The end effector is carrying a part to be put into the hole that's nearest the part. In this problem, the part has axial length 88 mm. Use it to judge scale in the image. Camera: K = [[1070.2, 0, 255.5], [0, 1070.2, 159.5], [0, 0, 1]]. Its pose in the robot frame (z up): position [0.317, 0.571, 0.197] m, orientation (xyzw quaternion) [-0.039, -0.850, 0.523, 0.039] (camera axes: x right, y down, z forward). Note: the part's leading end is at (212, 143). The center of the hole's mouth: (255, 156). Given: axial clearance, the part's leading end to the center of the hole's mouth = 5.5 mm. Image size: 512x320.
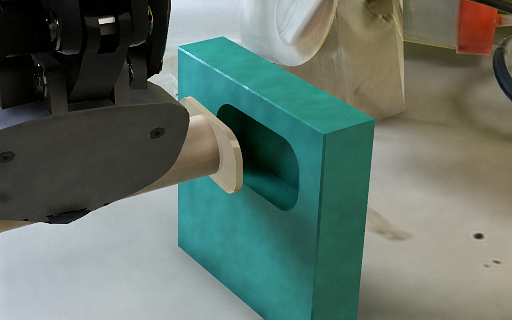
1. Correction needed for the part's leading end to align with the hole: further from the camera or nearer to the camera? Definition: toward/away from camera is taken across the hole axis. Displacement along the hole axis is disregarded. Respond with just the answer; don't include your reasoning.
nearer

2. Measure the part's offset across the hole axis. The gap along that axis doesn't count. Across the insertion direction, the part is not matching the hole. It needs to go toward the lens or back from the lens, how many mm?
Toward the lens, 12.5 mm.

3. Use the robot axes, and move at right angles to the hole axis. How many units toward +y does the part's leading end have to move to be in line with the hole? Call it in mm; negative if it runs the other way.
12.6

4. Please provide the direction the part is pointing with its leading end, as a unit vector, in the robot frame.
[-0.92, -0.38, 0.05]

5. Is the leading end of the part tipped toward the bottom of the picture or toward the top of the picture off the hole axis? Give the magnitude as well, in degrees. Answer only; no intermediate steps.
1° down

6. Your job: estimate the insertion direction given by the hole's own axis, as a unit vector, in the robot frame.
[-0.87, -0.49, 0.00]

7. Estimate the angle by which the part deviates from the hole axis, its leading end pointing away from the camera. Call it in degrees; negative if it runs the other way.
-7

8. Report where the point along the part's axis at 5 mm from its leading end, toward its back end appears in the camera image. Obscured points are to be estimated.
(197, 146)

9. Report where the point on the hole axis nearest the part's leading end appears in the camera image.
(240, 161)

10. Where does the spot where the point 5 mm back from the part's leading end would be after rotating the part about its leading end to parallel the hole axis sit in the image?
(198, 146)

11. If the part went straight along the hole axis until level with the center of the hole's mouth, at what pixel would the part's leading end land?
(227, 138)
